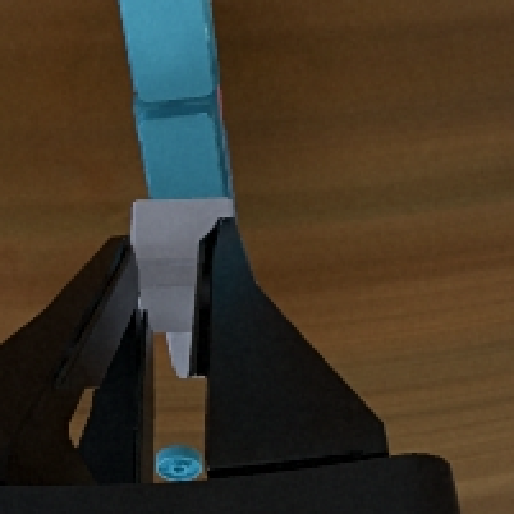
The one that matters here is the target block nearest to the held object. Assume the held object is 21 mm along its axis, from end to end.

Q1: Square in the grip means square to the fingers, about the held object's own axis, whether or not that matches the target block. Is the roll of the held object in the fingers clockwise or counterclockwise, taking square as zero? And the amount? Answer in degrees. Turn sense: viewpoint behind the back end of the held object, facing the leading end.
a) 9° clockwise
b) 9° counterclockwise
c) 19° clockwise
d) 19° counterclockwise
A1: a
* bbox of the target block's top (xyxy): [137, 112, 229, 243]
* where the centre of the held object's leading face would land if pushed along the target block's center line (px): (184, 154)
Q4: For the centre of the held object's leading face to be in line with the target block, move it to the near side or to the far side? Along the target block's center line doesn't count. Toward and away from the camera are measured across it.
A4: far side
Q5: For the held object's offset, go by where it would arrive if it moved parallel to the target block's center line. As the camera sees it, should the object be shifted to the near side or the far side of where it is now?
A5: the far side
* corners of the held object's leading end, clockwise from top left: (132, 199), (232, 196), (233, 254), (141, 257)
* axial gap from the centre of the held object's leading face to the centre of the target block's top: 0.0278 m
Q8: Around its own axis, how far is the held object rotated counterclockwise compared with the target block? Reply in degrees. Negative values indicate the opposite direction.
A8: -4
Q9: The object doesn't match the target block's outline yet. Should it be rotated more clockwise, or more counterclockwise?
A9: It should be rotated more counterclockwise.
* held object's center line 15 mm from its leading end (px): (185, 286)
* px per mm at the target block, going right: 4.2
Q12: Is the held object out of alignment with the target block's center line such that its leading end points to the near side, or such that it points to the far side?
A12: near side
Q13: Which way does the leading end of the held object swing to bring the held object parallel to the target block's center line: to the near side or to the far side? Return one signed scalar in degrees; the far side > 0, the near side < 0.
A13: 12
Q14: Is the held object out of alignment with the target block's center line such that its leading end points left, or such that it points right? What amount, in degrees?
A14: 1° right
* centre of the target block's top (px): (185, 181)
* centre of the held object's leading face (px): (185, 228)
